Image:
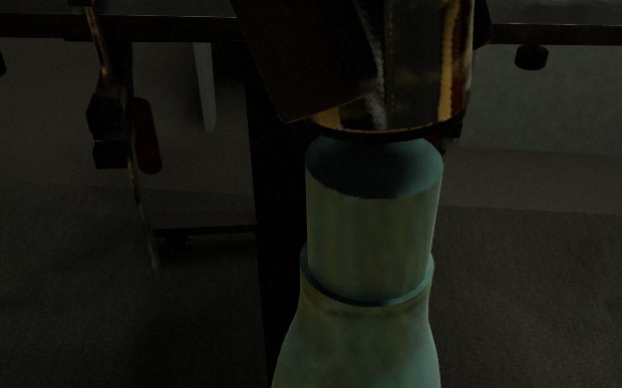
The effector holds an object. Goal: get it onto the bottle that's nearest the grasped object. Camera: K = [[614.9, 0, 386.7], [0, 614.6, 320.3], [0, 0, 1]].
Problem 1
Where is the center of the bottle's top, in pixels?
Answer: (374, 158)
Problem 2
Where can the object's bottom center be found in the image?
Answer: (384, 110)
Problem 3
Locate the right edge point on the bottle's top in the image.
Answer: (444, 164)
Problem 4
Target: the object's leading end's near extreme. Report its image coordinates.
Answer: (380, 145)
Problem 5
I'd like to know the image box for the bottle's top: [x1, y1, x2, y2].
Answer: [304, 123, 443, 198]
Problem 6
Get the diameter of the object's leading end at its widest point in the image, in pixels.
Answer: 164 px
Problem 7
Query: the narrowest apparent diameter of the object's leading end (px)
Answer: 62 px
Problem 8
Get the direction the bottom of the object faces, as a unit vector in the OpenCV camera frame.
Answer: [0.06, 0.77, 0.64]
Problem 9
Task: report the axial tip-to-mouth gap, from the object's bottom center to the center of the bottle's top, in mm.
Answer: 10.6 mm
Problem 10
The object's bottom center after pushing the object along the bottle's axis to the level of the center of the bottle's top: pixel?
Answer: (380, 153)
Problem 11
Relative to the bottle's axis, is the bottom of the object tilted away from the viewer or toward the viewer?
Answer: toward
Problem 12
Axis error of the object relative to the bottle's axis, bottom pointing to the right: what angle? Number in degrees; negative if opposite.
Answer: 8
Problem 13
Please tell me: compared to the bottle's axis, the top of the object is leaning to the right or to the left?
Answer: left
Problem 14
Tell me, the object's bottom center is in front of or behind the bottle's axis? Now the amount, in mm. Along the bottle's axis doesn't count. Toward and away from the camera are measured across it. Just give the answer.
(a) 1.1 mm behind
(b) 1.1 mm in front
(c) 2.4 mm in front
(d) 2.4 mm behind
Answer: d
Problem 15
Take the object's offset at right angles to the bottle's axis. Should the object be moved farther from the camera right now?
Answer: No
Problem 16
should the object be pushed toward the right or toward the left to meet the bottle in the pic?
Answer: toward the left
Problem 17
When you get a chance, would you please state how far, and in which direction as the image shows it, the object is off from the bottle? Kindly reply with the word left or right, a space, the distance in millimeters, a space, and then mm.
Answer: right 1.4 mm
